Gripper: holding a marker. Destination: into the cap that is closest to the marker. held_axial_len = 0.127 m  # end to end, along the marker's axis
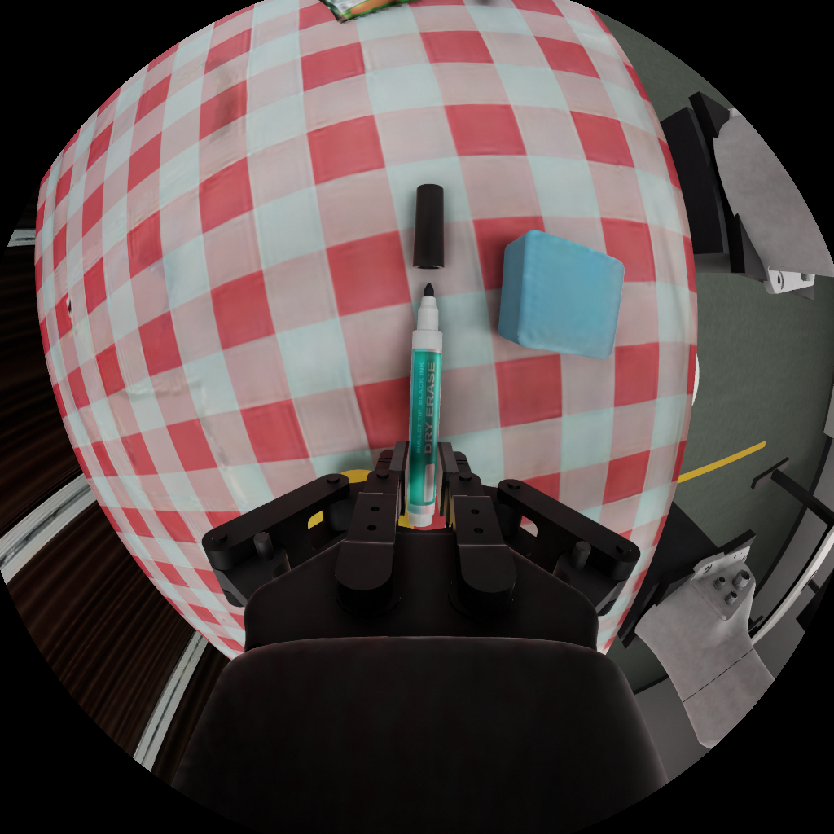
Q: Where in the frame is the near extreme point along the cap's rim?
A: (428, 266)
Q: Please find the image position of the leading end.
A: (429, 282)
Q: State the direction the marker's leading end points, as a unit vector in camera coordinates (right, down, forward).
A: [0.04, -0.99, -0.11]
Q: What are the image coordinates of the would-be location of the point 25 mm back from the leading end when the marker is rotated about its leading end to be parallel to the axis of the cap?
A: (428, 330)
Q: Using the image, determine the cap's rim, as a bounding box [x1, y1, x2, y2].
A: [417, 266, 439, 268]
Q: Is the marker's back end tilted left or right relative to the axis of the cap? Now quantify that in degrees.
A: 0.4 deg left
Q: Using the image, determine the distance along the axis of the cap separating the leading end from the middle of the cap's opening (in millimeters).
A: 7.8
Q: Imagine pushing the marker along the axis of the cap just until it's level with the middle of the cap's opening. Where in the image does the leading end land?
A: (429, 268)
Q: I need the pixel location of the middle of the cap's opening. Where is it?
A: (428, 267)
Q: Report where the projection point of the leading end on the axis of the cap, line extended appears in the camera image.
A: (428, 282)
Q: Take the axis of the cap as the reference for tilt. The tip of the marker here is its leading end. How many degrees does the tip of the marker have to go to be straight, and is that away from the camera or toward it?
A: 14.2°, toward the camera
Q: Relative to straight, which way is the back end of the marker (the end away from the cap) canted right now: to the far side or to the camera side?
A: Camera side
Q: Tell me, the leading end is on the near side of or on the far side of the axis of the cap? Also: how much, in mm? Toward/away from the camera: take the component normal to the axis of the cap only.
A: Hard to tell from this view: somewhere between 1.0 mm to the near side and 16.0 mm to the far side. A closer look or another angle would help.
